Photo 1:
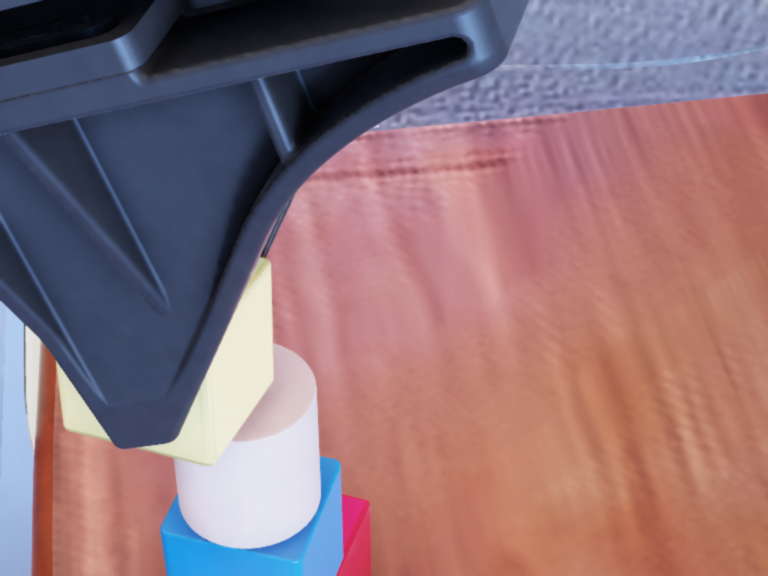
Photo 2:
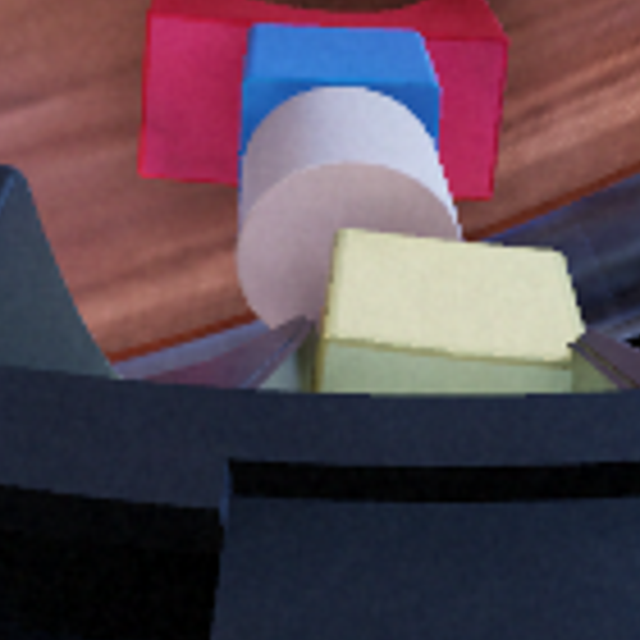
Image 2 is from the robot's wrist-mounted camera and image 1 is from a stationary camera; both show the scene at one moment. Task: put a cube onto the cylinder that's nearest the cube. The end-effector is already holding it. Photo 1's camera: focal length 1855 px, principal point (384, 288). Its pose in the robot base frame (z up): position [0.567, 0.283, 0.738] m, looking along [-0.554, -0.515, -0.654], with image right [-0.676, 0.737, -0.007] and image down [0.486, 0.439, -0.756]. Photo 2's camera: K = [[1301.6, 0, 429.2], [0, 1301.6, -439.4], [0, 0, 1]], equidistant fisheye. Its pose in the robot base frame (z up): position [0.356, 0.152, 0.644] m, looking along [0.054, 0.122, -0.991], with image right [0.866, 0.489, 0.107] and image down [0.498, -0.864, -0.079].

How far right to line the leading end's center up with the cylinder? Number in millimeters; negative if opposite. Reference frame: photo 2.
-8
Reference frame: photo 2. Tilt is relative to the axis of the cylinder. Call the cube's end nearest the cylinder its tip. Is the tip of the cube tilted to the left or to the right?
The tip is tilted to the right.
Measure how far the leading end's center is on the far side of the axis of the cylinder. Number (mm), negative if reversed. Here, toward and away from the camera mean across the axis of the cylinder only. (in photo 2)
12
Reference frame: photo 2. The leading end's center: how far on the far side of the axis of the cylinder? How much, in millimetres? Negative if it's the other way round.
12
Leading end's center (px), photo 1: (171, 404)
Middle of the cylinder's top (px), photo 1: (241, 388)
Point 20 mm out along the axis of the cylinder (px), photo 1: (235, 310)
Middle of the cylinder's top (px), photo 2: (350, 262)
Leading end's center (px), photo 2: (433, 341)
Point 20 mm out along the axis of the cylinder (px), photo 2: (360, 338)
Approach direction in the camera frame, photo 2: [-0.11, 0.08, 0.99]
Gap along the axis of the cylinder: 3 mm
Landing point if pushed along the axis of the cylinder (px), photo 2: (430, 330)
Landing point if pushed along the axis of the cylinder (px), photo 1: (172, 416)
